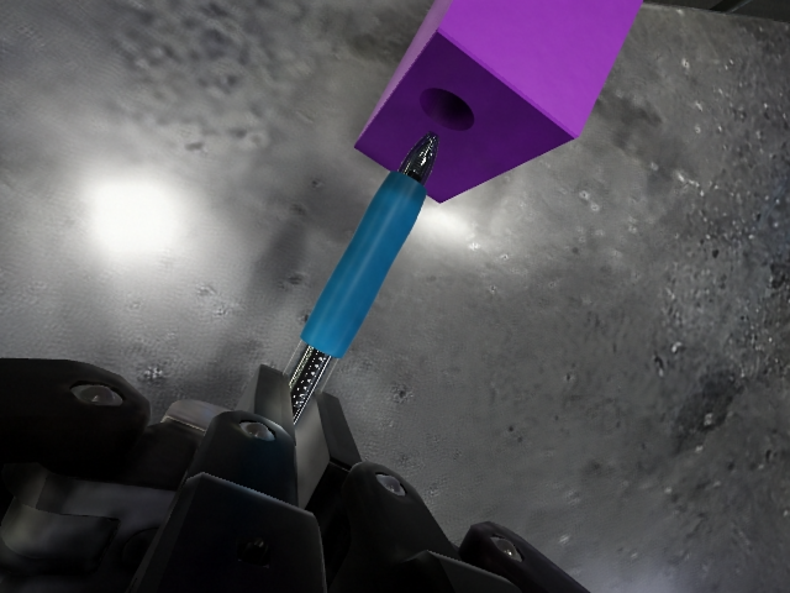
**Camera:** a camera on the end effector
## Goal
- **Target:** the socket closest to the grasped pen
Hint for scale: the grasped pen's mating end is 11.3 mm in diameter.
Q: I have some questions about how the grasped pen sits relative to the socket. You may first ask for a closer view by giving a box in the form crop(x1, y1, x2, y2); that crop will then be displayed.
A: crop(260, 30, 530, 300)
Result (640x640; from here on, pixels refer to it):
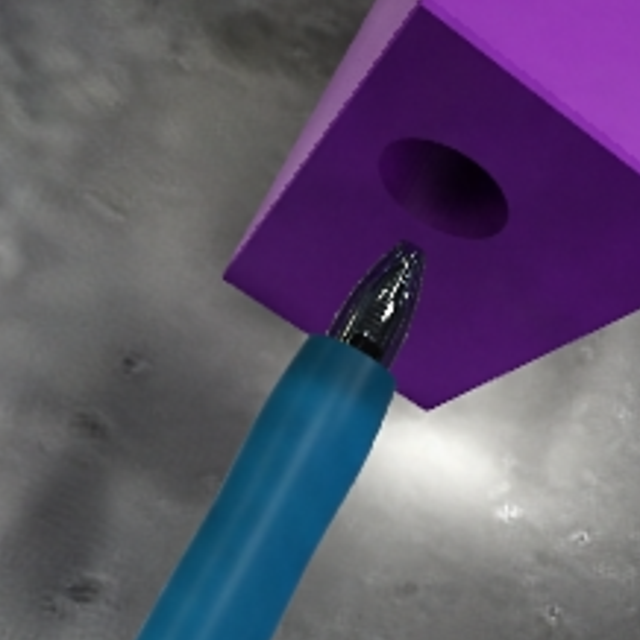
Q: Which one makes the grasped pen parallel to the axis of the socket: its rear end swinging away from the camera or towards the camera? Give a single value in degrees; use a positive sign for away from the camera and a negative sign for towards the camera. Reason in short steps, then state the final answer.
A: If it were straight, the grasped pen would be seen about 62° from end-on
It's seen about 69° from end-on
Its rear end leans 69 - 62 = 7° away from the camera, so its leading end points towards the camera
So: -7
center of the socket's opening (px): (442, 191)
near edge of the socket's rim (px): (462, 153)
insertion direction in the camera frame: [0.45, -0.88, 0.15]
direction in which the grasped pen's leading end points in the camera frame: [0.46, -0.89, 0.02]
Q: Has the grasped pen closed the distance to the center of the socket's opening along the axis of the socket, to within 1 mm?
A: no
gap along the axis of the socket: 5.8 mm
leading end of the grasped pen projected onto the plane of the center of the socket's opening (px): (439, 199)
